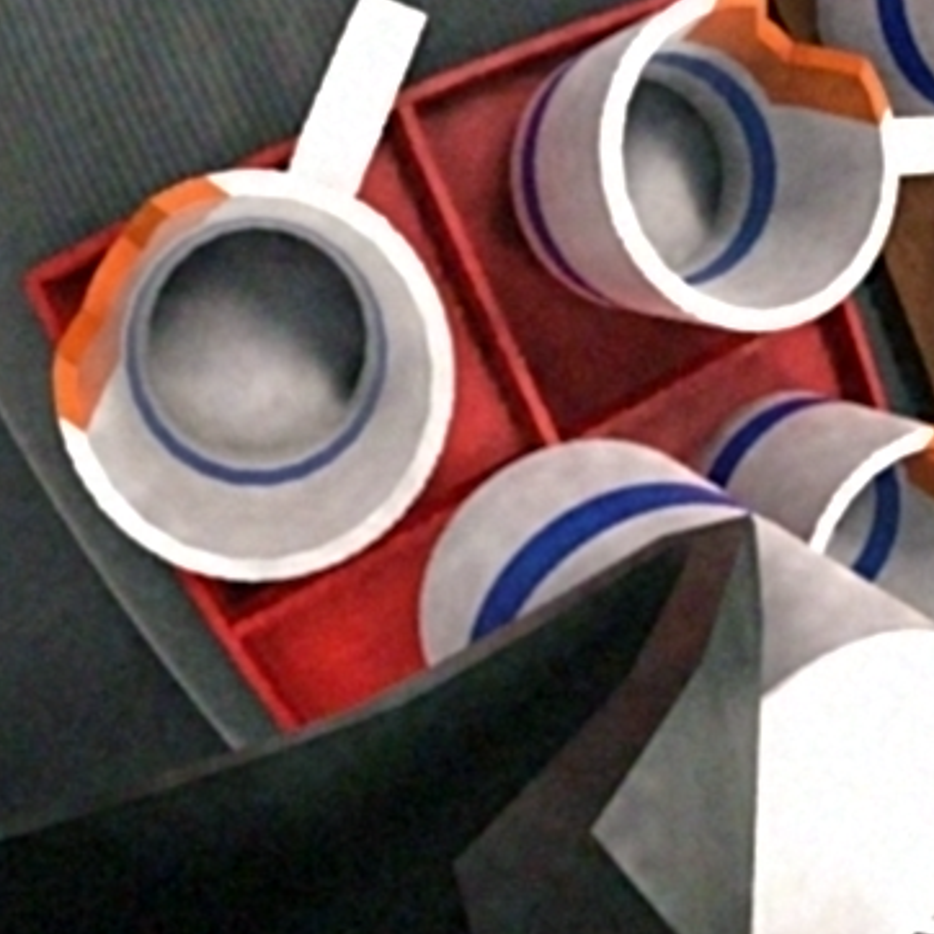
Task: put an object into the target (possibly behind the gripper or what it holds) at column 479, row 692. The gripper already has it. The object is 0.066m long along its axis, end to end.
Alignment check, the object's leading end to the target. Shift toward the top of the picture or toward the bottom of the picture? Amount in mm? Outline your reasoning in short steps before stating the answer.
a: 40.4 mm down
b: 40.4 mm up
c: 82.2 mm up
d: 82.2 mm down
Leading end at [586, 604], target at [479, 692]
Gap along the axis ≈ 50.1 mm
Pushed straight in, it lands at [500, 513]
Its miss has a component of 175.2 px toward the top of the picture
Scale that way ≈ 4.34 px/mm
Offset = 175.2 / 4.34 = 40.4 mm
So: a

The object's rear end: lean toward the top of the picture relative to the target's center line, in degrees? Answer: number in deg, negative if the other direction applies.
0

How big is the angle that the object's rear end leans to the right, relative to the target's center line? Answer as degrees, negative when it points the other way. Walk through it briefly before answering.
Leading end at [586, 604]
50 mm back along its center line: [760, 765]
If it were straight, that would be at [755, 769]
The difference has a component of 5.7 px to the right
At about 8.39 px/mm, that's 5.7 / 8.39 = 0.7 mm
Its rear end leans asin(0.7 / 50) = 1° that way, so its leading end points to the left
So: 1

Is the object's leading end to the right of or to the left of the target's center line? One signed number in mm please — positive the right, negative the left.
7.0
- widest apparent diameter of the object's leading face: 332 px
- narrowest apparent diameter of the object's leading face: 288 px
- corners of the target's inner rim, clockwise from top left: [235, 639], [556, 463], [685, 722], [419, 880]
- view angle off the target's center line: 31°
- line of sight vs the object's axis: 31°
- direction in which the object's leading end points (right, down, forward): [-0.44, -0.11, 0.89]
